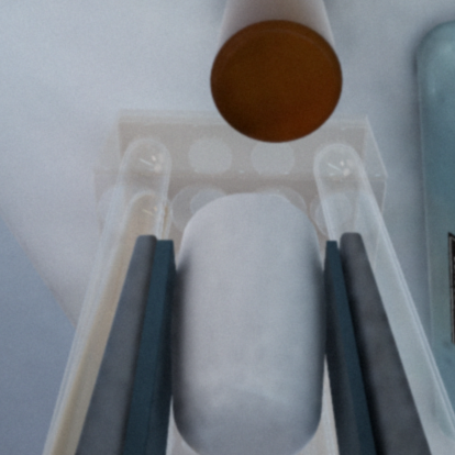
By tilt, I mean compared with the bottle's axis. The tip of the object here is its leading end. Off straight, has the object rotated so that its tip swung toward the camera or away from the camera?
Toward the camera

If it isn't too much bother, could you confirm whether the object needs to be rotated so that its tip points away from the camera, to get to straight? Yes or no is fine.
Yes

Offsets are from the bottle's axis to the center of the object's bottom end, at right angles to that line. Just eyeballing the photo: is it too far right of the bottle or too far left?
It's too far left.

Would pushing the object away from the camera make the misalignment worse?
Yes

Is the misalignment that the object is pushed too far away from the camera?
Yes

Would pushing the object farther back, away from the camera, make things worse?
Yes
